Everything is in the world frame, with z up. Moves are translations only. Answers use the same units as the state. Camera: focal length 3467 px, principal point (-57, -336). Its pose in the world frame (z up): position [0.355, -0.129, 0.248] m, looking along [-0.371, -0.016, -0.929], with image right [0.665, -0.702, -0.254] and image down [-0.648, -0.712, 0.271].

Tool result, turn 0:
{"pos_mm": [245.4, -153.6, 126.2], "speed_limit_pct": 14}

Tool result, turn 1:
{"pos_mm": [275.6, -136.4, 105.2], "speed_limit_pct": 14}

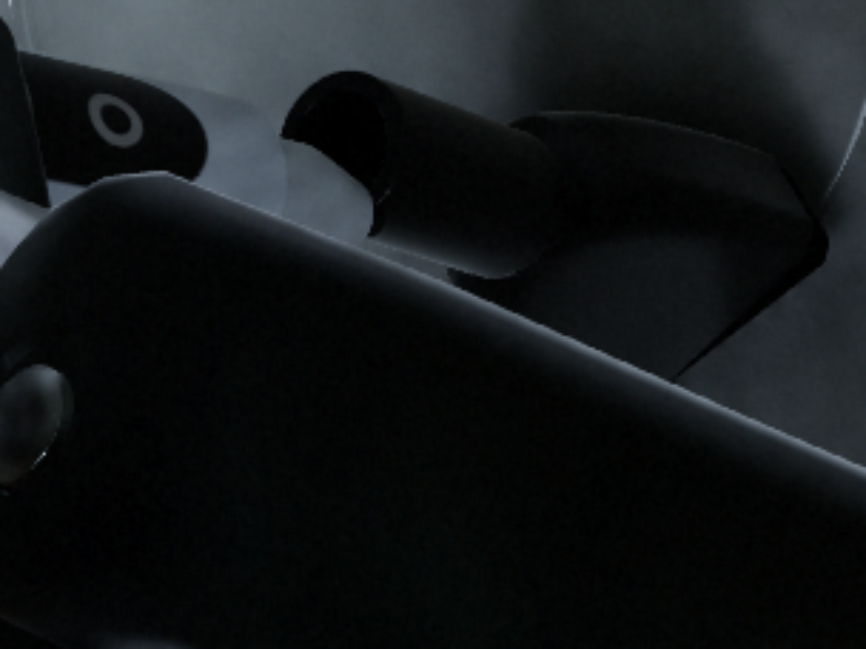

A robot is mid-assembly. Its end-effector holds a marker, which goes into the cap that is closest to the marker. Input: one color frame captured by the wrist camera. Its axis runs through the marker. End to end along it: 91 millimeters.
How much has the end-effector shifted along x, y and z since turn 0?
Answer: [30.2, 17.2, -21.0]
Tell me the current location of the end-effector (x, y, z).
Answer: [275.6, -136.4, 105.2]
